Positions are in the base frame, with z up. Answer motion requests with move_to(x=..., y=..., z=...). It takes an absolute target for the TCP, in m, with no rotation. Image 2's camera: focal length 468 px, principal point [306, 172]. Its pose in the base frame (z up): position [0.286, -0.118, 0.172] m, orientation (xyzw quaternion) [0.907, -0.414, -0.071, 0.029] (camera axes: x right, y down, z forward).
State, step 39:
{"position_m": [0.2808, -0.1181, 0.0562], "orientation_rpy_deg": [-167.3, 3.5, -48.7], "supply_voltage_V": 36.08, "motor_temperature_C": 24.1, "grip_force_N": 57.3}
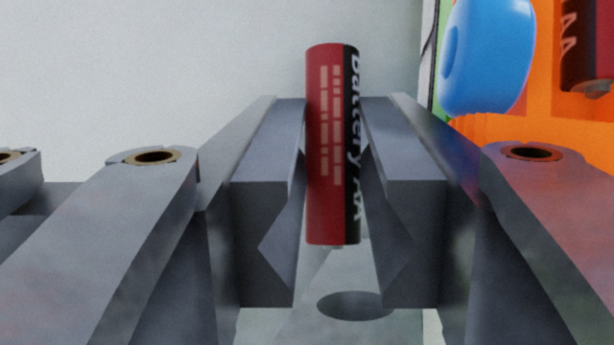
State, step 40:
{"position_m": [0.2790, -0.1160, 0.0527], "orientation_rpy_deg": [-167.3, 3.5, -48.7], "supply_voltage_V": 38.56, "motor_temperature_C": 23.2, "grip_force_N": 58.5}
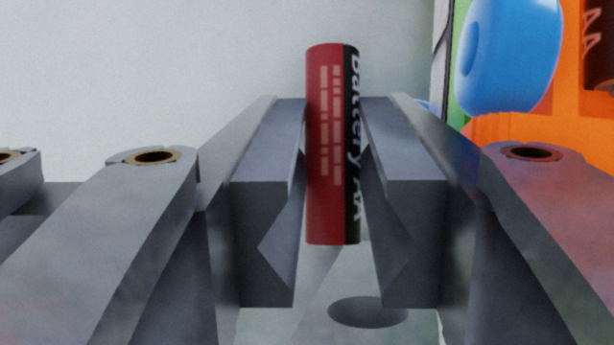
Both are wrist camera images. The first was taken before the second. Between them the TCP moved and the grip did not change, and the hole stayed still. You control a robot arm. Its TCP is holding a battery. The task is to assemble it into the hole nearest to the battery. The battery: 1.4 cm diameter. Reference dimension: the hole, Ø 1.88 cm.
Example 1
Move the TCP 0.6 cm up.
move_to(x=0.2790, y=-0.1160, z=0.0587)

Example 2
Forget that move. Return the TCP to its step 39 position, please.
move_to(x=0.2808, y=-0.1181, z=0.0562)
